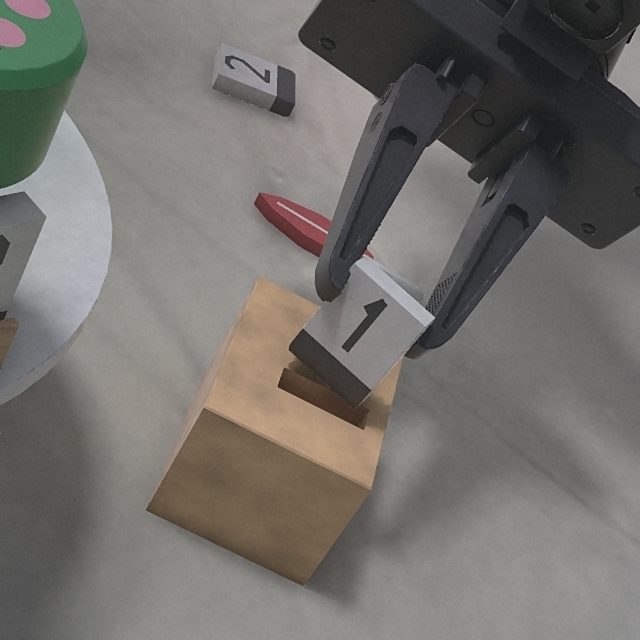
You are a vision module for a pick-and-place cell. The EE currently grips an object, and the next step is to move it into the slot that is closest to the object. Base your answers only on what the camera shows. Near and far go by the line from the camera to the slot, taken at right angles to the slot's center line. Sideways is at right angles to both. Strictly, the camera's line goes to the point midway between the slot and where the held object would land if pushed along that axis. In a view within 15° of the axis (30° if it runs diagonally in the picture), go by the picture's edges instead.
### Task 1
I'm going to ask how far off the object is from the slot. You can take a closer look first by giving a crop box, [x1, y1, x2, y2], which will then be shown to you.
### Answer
[200, 250, 460, 510]
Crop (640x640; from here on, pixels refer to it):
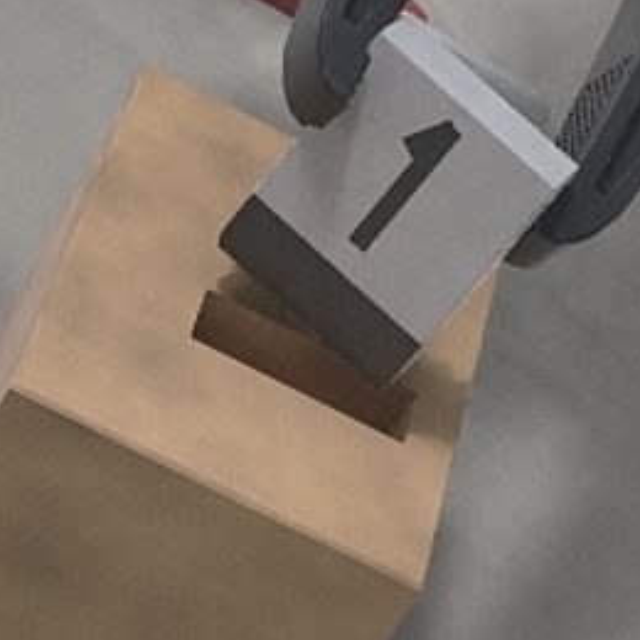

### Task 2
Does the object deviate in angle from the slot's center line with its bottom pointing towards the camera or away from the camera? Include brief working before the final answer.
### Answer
Bottom at [307, 309]
30 mm back along its center line: [455, 130]
If it were straight, that would be at [422, 126]
The difference has a component of 17.0 px away from the camera
At about 5.02 px/mm, that's 17.0 / 5.02 = 3.4 mm
Its tail end leans asin(3.4 / 30) = 7° that way, so its bottom points towards the camera
So: towards

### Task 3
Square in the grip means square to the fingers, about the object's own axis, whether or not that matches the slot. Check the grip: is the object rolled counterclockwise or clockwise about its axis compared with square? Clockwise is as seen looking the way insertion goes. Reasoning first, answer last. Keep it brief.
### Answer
Across its bottom, its midline runs from [225, 234] to [389, 384]
Square in the fingers, that would run from [215, 248] to [398, 369]
So it's rolled about 17° clockwise
So: clockwise

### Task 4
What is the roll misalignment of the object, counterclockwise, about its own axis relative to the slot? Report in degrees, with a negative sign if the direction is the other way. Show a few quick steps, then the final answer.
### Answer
Across its bottom, its midline runs from [225, 234] to [389, 384]
Matched to the slot, that would run from [215, 249] to [398, 368]
So it's rolled about 18° clockwise
So: -18

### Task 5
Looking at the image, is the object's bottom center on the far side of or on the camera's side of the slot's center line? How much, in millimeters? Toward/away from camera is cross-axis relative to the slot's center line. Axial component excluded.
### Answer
far side, 4.1 mm

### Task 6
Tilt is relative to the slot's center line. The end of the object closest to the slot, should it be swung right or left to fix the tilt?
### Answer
It should be swung right.

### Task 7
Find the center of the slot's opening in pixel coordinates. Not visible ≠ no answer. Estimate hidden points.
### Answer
[304, 365]

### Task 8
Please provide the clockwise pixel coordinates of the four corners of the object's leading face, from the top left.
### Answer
[211, 245], [239, 224], [402, 372], [377, 396]

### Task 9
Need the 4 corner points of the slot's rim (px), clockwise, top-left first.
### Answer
[207, 288], [417, 393], [403, 444], [189, 337]

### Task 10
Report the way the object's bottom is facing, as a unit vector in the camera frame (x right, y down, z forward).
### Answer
[-0.55, 0.68, 0.49]

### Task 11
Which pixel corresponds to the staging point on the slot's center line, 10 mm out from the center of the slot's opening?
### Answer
[342, 307]

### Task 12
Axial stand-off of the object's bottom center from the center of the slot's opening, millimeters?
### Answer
3.9 mm

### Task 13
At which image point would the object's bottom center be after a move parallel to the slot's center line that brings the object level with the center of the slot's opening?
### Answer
[293, 332]

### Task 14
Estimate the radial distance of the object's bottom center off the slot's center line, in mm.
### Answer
5.2 mm
